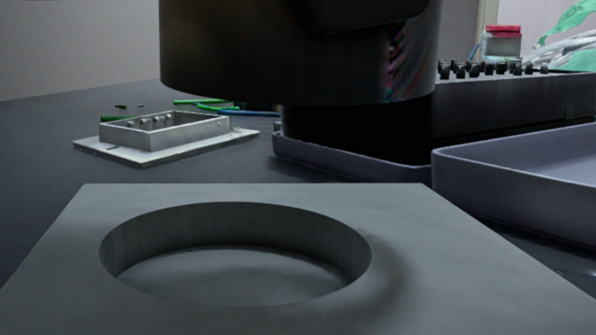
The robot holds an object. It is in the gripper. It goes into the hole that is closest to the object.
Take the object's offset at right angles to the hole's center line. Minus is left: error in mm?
9.5 mm

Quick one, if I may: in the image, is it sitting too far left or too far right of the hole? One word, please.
right

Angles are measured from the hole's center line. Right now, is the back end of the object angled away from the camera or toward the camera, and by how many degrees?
Toward the camera, 5 degrees

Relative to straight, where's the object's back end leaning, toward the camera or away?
It's leaning toward the camera.

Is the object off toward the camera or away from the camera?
away from the camera
